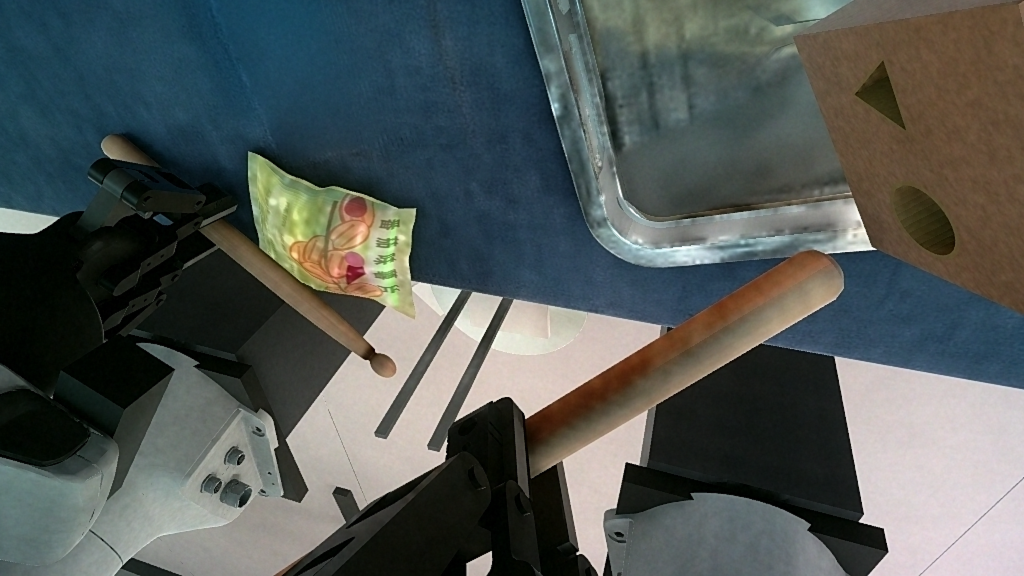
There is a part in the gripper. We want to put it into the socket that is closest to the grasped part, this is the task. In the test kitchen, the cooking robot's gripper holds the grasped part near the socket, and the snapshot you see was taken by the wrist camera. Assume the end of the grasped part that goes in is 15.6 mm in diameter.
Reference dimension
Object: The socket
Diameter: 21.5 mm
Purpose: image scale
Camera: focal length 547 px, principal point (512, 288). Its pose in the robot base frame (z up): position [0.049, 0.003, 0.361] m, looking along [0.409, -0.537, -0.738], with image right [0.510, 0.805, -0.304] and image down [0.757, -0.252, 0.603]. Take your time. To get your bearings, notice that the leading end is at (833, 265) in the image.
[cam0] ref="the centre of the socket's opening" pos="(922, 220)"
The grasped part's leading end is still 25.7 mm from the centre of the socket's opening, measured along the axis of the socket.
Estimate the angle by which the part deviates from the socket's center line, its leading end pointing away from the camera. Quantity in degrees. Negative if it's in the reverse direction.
0
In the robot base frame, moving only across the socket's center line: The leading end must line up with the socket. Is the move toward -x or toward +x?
+x
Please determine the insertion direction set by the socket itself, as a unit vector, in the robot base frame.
[0.00, 0.90, -0.43]
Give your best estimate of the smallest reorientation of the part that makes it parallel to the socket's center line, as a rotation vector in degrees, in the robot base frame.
[2, -1, -3]
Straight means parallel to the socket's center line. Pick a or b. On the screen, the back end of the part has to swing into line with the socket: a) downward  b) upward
b
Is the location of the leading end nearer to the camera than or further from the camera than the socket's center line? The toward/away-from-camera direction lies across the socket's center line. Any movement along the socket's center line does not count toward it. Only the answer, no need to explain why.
Nearer
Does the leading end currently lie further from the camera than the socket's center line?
No
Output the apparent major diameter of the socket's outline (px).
84 px
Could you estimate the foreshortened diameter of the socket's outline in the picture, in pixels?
41 px
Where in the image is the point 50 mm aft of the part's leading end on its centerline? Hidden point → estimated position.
(673, 361)
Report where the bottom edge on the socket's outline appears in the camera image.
(947, 254)
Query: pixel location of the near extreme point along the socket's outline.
(942, 210)
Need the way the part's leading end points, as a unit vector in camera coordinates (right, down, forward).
[0.83, -0.54, -0.15]
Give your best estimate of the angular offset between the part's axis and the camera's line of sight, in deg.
72°
